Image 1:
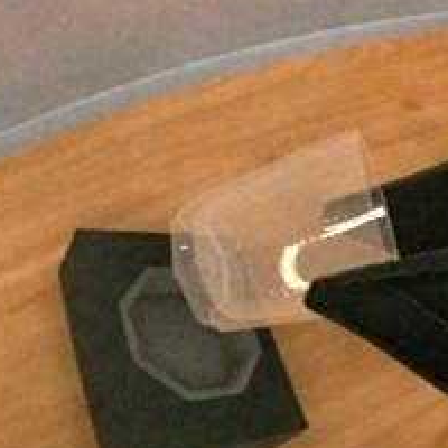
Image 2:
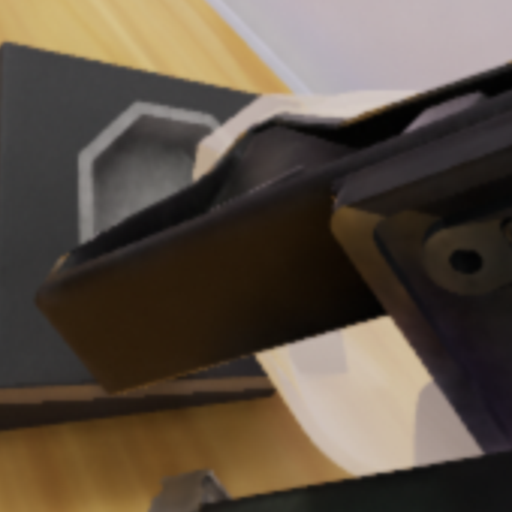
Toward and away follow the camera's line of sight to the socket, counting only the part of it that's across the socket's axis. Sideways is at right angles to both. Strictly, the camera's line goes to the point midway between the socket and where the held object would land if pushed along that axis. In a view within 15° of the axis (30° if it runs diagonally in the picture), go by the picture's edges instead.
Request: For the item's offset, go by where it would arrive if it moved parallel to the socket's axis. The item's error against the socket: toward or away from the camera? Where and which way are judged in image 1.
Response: Away
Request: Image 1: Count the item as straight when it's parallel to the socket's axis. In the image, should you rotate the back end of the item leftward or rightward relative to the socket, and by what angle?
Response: Leftward, 31°
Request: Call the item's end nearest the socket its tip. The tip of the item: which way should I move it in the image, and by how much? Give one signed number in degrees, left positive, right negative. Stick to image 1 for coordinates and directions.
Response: -31°
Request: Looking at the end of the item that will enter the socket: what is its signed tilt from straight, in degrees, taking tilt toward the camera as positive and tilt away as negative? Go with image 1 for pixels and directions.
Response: 16°
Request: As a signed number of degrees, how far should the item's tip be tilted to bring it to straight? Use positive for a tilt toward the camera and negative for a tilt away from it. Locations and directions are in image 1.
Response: -16°
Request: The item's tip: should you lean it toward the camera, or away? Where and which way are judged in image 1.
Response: away
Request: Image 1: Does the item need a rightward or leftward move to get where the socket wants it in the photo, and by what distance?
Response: Rightward, 16.0 mm
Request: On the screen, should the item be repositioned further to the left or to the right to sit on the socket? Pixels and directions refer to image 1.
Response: It should be repositioned further to the right.
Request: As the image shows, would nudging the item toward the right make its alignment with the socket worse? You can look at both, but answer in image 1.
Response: No
